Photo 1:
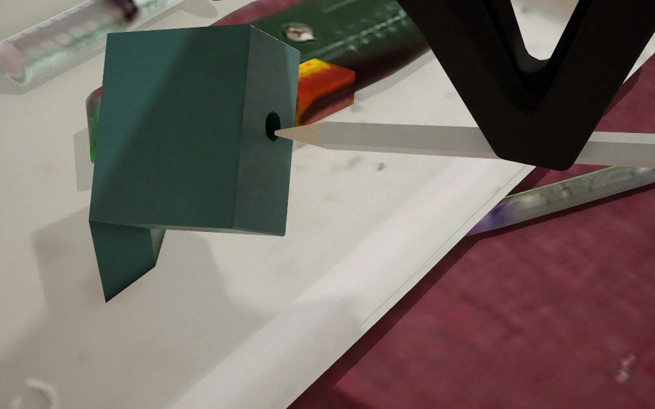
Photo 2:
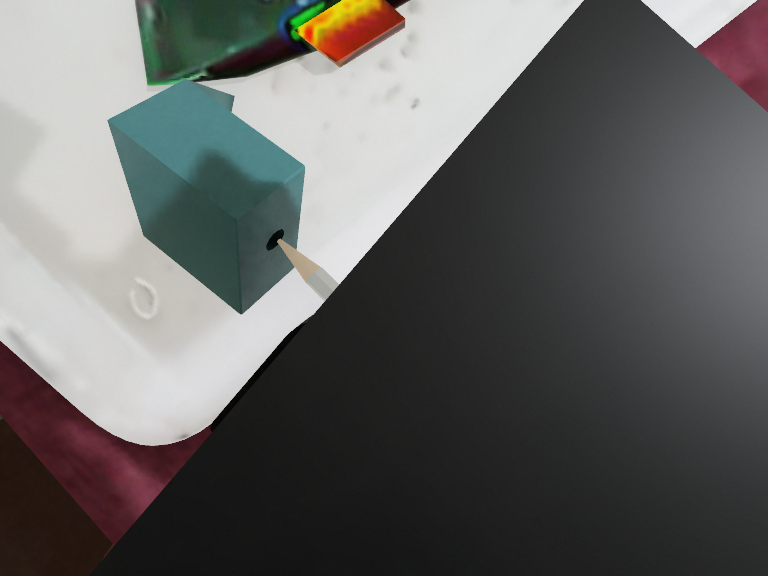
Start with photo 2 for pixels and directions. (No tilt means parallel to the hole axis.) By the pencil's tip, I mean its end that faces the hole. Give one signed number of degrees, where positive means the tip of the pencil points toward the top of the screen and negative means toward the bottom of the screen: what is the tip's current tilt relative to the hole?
7

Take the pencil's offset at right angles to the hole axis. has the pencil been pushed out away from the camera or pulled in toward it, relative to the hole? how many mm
pushed out away from the camera, 1.8 mm

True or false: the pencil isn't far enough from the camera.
False

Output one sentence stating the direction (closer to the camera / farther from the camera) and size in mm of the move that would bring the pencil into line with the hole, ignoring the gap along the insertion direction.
Move it 1.8 mm closer to the camera.
